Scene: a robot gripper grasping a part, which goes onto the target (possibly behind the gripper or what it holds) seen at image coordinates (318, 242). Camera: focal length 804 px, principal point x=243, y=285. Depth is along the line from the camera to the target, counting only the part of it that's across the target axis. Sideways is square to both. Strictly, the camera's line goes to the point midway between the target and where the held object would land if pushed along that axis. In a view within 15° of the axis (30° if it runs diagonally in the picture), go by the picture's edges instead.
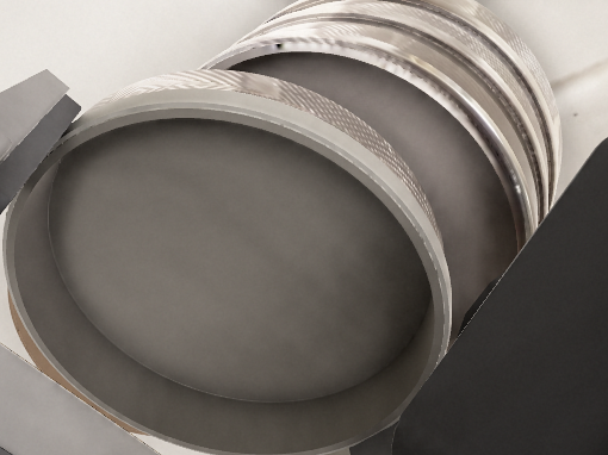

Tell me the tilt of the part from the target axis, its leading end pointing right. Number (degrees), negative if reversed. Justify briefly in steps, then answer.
Leading end at x=235, y=261
10 mm back along its center line: x=221, y=300
If it were straight, that would be at x=207, y=293
The difference has a component of 15.1 px right
At about 6.53 px/mm, that's 15.1 / 6.53 = 2.3 mm
Its rear end leans asin(2.3 / 10) = 13° that way, so its leading end points left
Answer: -13

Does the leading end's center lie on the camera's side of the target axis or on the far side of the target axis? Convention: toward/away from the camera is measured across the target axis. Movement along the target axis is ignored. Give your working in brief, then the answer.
Leading end at x=235, y=261, target at x=318, y=242
Gap along the axis ≈ 10.6 mm
Pushed straight on, it lands at x=261, y=231
Its miss has a component of 27.2 px away from the camera
Scale that way ≈ 4.75 px/mm
Offset = 27.2 / 4.75 = 5.7 mm
Answer: Far side

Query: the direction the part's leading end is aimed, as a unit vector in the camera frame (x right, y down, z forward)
[0.21, -0.62, 0.76]
